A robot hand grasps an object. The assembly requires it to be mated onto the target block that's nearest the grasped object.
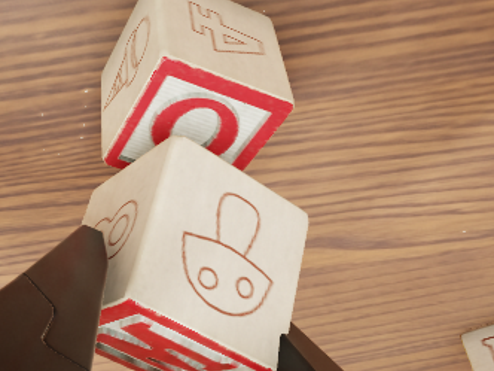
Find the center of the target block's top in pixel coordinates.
(195, 136)

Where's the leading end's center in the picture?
(196, 201)

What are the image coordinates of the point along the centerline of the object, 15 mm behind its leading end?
(177, 273)

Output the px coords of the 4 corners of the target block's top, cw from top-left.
(162, 53), (299, 104), (220, 201), (99, 164)

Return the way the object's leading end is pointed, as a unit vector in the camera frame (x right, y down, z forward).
[0.27, -0.88, 0.40]

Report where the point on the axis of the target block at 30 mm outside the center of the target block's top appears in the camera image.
(210, 250)

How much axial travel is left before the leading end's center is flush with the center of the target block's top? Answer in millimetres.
20 mm

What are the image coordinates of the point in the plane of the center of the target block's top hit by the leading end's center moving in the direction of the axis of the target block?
(187, 128)

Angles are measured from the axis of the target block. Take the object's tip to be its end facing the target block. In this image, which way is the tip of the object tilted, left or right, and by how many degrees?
Right, 19 degrees

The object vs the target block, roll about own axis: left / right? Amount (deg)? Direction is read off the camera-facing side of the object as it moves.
Right, 9 degrees

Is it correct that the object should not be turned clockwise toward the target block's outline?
Yes

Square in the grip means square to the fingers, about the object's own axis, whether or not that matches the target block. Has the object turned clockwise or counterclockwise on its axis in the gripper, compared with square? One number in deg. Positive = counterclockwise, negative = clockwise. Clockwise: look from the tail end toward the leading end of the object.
-10

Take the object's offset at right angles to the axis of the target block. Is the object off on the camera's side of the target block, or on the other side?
the camera's side

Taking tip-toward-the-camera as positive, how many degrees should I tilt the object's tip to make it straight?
-10 degrees
